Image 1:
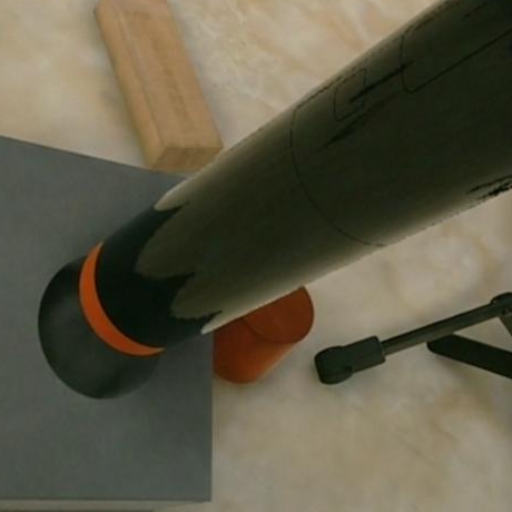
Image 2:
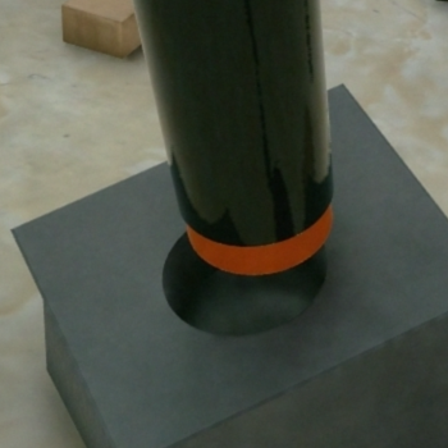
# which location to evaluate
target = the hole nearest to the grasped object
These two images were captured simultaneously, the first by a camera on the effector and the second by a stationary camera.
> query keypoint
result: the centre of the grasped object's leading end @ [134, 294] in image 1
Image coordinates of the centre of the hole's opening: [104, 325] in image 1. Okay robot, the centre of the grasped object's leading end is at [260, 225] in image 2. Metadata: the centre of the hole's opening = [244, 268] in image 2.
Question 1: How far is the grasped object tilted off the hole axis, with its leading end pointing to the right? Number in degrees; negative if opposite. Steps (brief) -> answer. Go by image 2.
Leading end at [260, 225]
50 mm back along its center line: [232, 34]
If it were straight, that would be at [216, 50]
The difference has a component of 19.7 px to the right
At about 5.34 px/mm, that's 19.7 / 5.34 = 3.7 mm
Its rear end leans asin(3.7 / 50) = 4° that way, so its leading end points to the left
Final answer: -4
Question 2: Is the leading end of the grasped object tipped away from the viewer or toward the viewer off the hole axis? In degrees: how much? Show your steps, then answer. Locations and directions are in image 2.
If it were straight, the grasped object would be seen about 42° from end-on
It's seen about 46° from end-on
Its rear end leans 46 - 42 = 4° away from the viewer, so its leading end points toward the viewer
Final answer: Toward, 4 degrees
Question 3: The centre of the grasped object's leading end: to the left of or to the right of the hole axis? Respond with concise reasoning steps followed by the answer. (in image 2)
Leading end at [260, 225], hole at [244, 268]
Gap along the axis ≈ 12.1 mm
Pushed straight in, it lands at [269, 260]
Its miss has a component of 25.9 px to the right
Scale that way ≈ 4.5 px/mm
Offset = 25.9 / 4.5 = 5.8 mm
Final answer: Right
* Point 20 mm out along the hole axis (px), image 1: [147, 310]
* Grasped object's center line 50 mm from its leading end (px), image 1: [245, 229]
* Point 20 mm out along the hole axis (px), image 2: [228, 208]
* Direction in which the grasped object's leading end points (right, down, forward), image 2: [0.07, 0.68, 0.73]
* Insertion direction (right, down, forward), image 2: [0.13, 0.61, 0.78]
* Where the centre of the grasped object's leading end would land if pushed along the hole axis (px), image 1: [108, 304]
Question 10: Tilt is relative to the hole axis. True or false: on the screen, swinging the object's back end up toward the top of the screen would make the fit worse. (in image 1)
True
